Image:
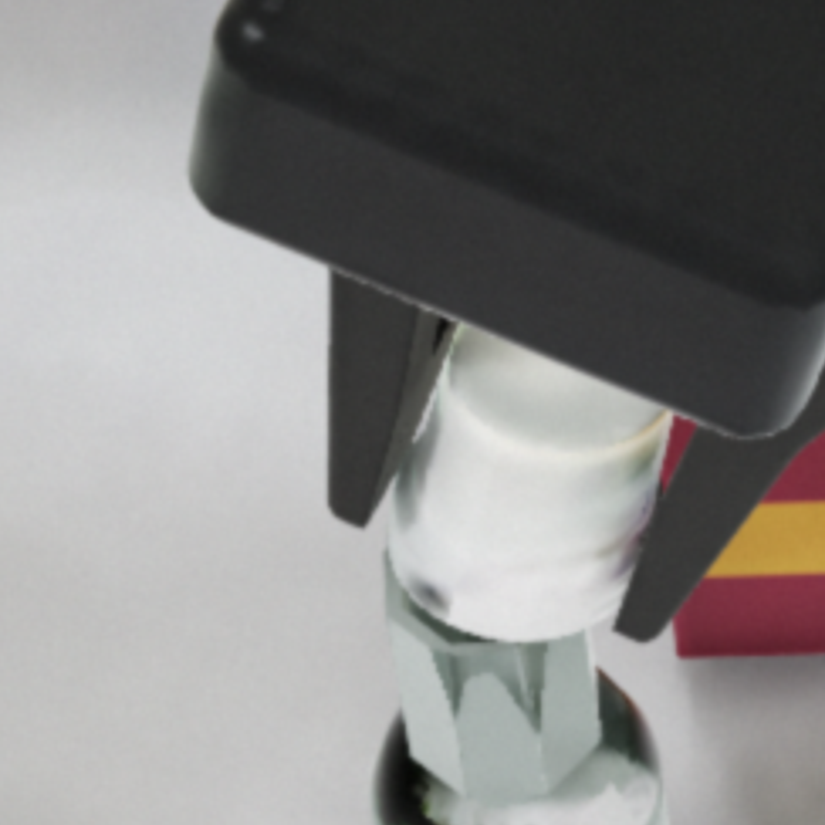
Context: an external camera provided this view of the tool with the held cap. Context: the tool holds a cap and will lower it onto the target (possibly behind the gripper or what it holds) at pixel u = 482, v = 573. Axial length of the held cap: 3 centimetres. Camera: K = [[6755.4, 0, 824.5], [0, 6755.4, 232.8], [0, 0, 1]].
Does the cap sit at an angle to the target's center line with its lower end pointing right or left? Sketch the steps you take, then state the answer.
Lower end at [518, 538]
20 mm back along its center line: [551, 420]
If it were straight, that would be at [499, 405]
The difference has a component of 48.7 px right
At about 12.45 px/mm, that's 48.7 / 12.45 = 3.9 mm
Its tail end leans asin(3.9 / 20) = 11° that way, so its lower end points left
So: Left
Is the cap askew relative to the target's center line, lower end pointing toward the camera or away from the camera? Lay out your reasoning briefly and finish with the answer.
Lower end at [518, 538]
20 mm back along its center line: [551, 420]
If it were straight, that would be at [499, 405]
The difference has a component of 19.3 px toward the camera
At about 10.34 px/mm, that's 19.3 / 10.34 = 1.9 mm
Its tail end leans asin(1.9 / 20) = 5° that way, so its lower end points away from the camera
So: Away
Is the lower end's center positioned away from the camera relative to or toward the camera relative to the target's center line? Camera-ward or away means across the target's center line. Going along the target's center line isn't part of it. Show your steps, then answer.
Lower end at [518, 538], target at [482, 573]
Gap along the axis ≈ 5.8 mm
Pushed straight on, it lands at [524, 574]
Its miss has a component of 7.9 px toward the camera
Scale that way ≈ 10.11 px/mm
Offset = 7.9 / 10.11 = 0.8 mm
So: Toward
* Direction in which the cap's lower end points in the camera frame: [-0.17, 0.51, 0.84]
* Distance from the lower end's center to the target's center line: 3.5 mm
